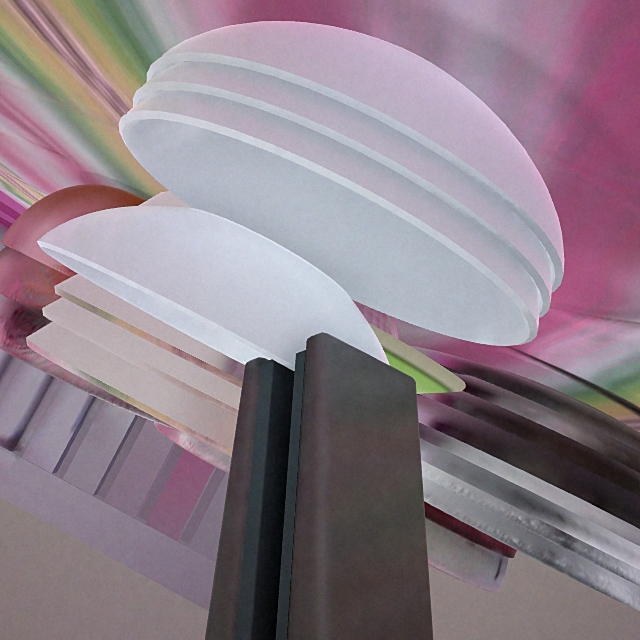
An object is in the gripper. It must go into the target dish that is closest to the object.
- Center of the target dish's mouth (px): (323, 244)
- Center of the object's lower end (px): (265, 258)
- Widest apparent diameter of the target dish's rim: 444 px
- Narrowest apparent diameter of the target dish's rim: 95 px
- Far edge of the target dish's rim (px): (302, 272)
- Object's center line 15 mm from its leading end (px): (230, 323)
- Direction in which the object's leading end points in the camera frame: [0.46, -0.88, 0.14]
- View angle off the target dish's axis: 78.0°
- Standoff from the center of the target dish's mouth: 3.4 mm
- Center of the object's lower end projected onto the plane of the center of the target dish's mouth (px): (273, 244)
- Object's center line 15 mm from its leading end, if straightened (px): (231, 324)
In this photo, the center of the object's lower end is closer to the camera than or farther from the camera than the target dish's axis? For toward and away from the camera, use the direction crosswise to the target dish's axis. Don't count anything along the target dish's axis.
Farther
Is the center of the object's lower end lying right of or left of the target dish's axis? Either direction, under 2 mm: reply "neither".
Left
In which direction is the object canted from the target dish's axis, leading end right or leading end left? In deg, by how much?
Right, 0.7°
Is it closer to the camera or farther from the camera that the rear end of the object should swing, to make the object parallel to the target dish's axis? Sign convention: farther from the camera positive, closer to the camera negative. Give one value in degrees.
1.1
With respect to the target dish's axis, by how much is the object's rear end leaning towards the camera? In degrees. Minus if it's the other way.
1.1
